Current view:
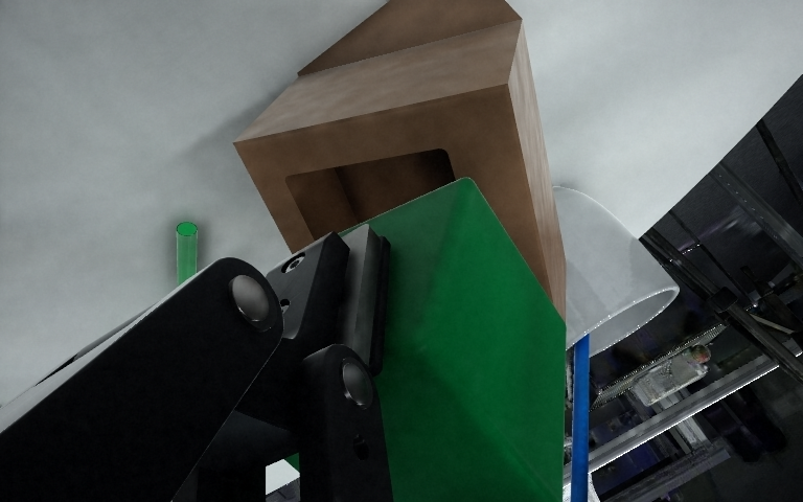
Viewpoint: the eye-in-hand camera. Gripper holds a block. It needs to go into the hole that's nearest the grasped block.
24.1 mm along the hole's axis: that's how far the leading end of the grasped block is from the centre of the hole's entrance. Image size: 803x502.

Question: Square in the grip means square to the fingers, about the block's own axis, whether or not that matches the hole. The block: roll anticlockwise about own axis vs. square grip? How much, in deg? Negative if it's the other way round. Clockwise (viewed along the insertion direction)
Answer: 1

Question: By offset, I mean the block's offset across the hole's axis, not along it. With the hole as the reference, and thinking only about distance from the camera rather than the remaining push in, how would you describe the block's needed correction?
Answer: Further from the camera

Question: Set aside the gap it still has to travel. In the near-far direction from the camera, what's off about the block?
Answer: It's too near the camera.

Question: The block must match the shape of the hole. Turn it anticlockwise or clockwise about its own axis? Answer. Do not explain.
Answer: clockwise

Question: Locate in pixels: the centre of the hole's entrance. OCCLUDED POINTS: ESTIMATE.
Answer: [388, 235]

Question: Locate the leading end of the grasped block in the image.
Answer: [435, 283]

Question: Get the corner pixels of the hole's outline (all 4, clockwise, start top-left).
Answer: [282, 176], [446, 147], [488, 290], [344, 301]

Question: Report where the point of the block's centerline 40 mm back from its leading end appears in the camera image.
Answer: [397, 415]

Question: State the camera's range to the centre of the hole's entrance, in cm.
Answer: 16.5 cm

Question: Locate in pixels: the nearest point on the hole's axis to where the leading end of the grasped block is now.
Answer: [365, 288]

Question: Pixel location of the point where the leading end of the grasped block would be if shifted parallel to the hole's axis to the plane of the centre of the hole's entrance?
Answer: [451, 229]

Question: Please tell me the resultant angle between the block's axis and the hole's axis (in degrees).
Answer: 0 degrees
